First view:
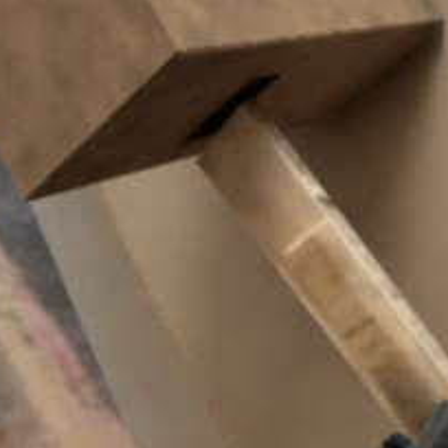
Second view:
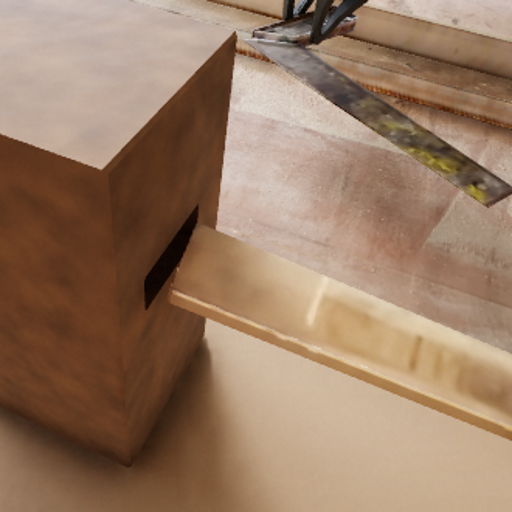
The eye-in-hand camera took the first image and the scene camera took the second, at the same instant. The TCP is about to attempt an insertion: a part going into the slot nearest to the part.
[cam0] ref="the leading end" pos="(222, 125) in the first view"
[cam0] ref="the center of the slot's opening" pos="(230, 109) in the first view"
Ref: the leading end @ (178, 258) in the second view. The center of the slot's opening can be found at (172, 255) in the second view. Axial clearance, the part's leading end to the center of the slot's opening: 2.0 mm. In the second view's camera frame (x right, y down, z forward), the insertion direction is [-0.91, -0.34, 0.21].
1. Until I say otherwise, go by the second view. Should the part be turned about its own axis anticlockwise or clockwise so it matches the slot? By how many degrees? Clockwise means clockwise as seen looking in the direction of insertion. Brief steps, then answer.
Across its leading end, its midline runs from (160, 291) to (195, 228)
Matched to the slot, that would run from (160, 290) to (195, 228)
So it's rolled about 1° anticlockwise
Answer: Clockwise, 1°

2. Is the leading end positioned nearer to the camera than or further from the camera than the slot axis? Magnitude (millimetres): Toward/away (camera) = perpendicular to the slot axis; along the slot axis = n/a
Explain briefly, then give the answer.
The second view: leading end at (178, 258), slot at (172, 255)
The first view: leading end at (222, 125), slot at (230, 109)
Let g be the gap along the axis, d the offset away from the second view's camera, and s the offset downward in the second view
s ≈ 0.1 mm
In the second view it looks 1.1 mm out along the axis: 0.96 g + 0.29 d = 1.1
In the first view it looks -2.6 mm across the axis (right is positive): 0.98 d - 0.21 s = -2.6
Solving: g = 1.9 mm, d = -2.6 mm
Answer: Nearer, 2.6 mm

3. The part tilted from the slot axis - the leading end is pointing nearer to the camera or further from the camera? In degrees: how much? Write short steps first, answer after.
If it were straight, the part would be seen about 74° from end-on
It's seen about 81° from end-on
Its tail end leans 81 - 74 = 7° further from the camera, so its leading end points nearer to the camera
Answer: Nearer, 7°
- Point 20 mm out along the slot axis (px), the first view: (286, 203)
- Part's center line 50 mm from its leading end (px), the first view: (398, 352)
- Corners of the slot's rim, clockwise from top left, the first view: (178, 144), (252, 78), (283, 73), (210, 136)
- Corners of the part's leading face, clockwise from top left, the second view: (197, 220), (194, 235), (159, 298), (161, 284)
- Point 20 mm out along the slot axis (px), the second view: (276, 294)
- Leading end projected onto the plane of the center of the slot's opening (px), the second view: (168, 254)
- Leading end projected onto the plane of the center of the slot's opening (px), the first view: (217, 116)
